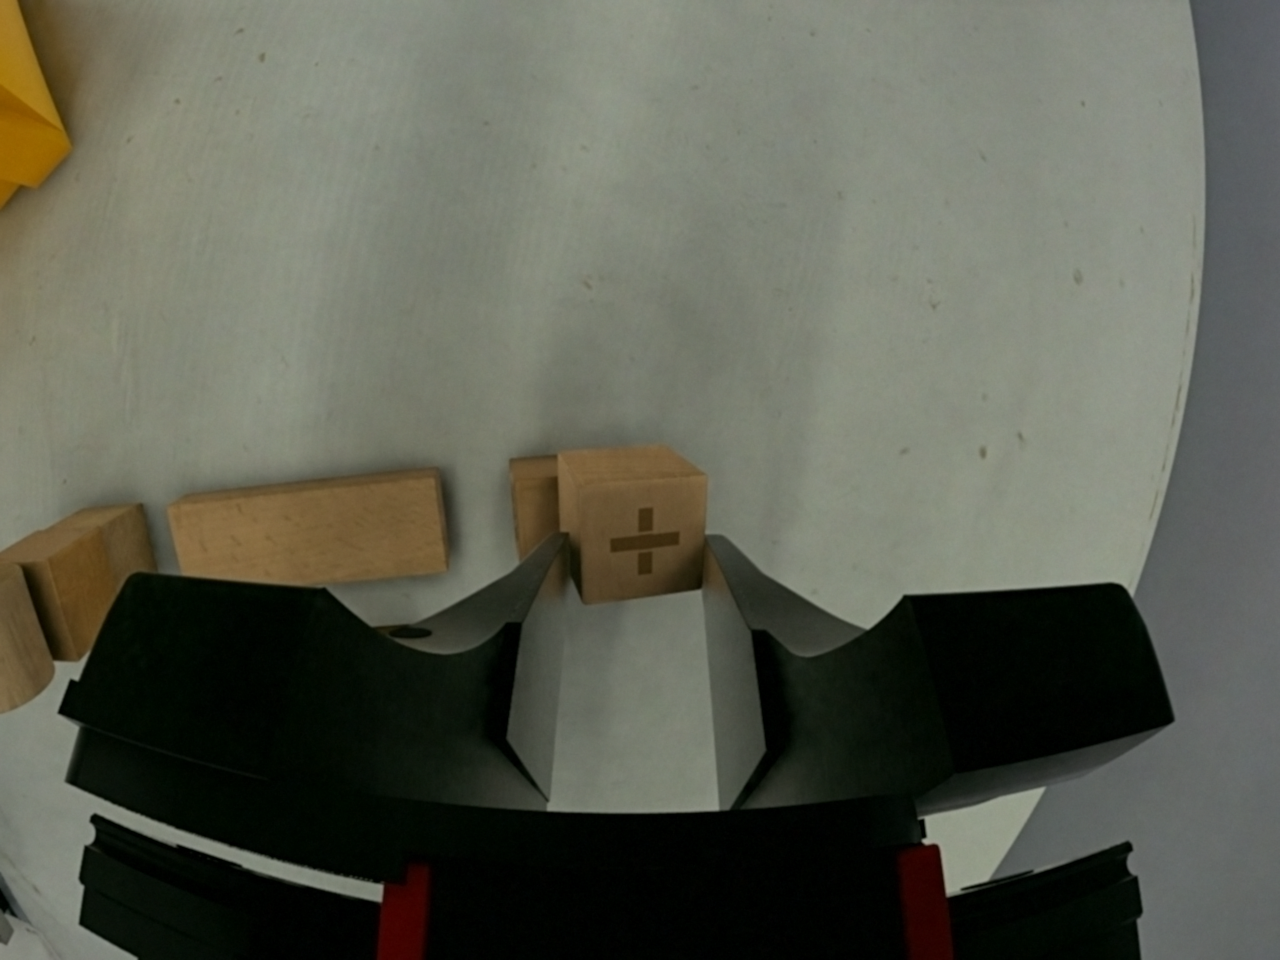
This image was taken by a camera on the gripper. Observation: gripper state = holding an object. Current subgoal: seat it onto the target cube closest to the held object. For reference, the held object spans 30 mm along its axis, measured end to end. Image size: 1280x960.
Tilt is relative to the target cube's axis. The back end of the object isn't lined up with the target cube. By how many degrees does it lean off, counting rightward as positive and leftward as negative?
+2°
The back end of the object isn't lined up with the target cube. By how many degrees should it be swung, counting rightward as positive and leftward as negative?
-2°
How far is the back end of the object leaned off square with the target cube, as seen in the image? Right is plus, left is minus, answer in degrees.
2°
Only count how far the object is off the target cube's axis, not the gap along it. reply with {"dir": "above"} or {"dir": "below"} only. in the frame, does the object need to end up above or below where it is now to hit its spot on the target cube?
{"dir": "below"}
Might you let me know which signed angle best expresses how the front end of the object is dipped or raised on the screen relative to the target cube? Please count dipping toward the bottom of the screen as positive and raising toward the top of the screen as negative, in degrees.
-3°
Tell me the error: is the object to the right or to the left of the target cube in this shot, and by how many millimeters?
To the right, 11 millimeters
